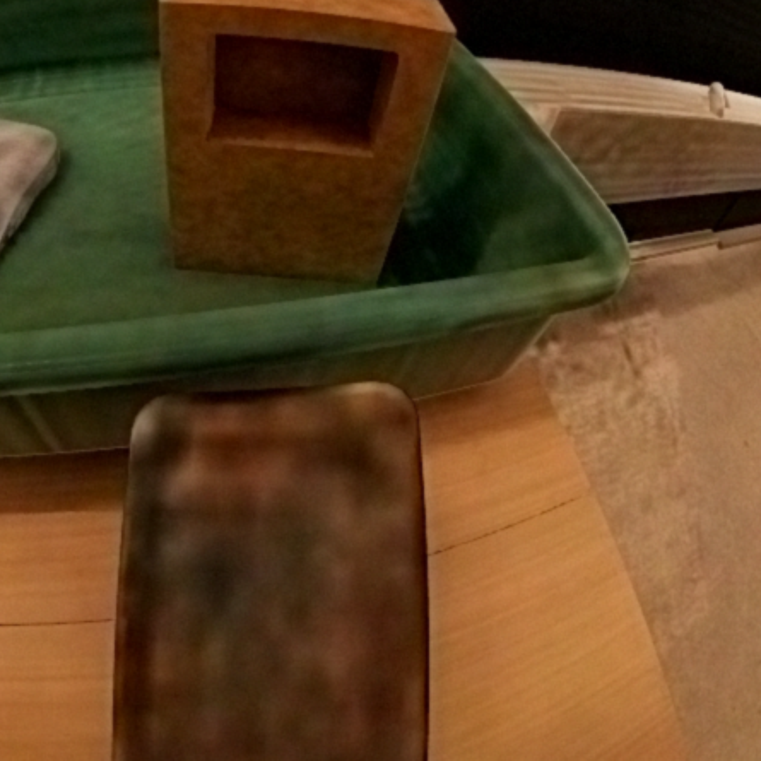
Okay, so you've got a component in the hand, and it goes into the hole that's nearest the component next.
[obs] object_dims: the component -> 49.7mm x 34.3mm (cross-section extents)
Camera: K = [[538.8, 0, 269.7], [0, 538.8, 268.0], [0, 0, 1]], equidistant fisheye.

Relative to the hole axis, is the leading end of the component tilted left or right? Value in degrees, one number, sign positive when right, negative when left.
-1
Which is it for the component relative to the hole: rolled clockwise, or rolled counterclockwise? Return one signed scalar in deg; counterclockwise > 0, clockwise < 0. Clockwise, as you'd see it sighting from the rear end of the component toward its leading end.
16
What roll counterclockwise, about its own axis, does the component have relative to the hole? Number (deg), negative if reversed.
16
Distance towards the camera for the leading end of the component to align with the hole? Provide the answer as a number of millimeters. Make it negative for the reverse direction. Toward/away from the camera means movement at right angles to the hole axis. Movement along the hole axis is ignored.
17.4
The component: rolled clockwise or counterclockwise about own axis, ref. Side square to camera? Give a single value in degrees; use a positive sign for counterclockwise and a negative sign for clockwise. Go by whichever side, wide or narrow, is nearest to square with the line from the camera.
11
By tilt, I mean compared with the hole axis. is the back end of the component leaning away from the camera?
yes
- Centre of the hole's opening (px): (297, 98)
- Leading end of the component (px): (285, 414)
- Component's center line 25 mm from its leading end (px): (284, 540)
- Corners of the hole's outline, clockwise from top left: (206, 33), (400, 52), (374, 157), (205, 142)
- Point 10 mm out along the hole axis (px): (297, 117)
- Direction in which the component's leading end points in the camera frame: [0.02, -0.83, 0.56]
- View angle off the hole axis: 31°
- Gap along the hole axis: 86.8 mm
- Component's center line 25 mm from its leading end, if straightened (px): (281, 537)
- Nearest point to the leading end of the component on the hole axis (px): (294, 370)
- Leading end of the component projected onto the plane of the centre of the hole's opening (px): (291, 147)
